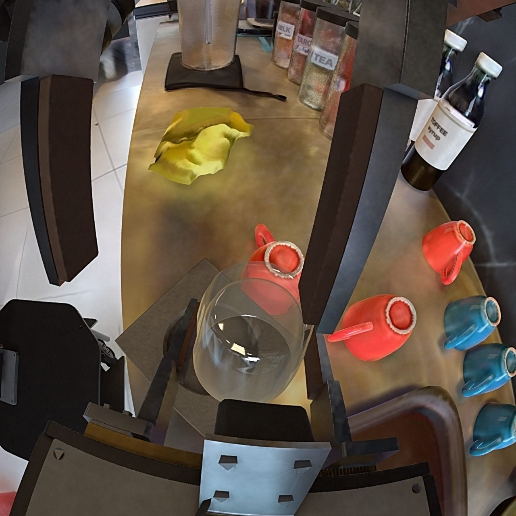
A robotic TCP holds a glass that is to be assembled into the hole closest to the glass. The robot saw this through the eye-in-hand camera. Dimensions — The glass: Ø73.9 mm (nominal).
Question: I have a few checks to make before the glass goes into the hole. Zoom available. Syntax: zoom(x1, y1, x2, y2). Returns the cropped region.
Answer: zoom(80, 196, 400, 516)
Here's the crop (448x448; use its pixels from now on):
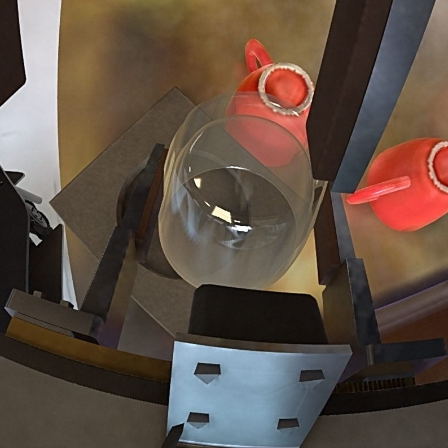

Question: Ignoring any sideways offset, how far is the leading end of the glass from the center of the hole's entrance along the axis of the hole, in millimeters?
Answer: Can't tell exactly from nearly end-on: probably 0 to 18 mm. A side view would help.

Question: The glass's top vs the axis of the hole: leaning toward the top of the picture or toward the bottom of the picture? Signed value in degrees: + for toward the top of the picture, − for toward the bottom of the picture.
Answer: 14
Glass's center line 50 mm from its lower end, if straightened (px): x=237, y=217
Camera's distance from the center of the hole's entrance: 20.7 cm

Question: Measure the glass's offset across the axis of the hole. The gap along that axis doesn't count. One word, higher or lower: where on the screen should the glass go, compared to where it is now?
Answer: higher

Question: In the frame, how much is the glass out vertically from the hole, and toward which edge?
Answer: 8.1 mm, toward the bottom edge
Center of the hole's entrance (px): x=182, y=212
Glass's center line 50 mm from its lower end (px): x=242, y=188
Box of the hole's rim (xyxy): [116, 147, 250, 280]

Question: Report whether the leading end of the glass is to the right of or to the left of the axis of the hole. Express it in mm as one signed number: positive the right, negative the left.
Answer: 25.8

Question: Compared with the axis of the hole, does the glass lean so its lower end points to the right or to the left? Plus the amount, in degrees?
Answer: Left, 3 degrees

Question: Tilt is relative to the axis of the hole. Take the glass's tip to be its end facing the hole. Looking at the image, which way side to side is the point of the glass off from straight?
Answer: Left
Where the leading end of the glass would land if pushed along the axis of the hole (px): x=229, y=228
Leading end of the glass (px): x=230, y=227
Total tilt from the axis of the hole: 14 degrees
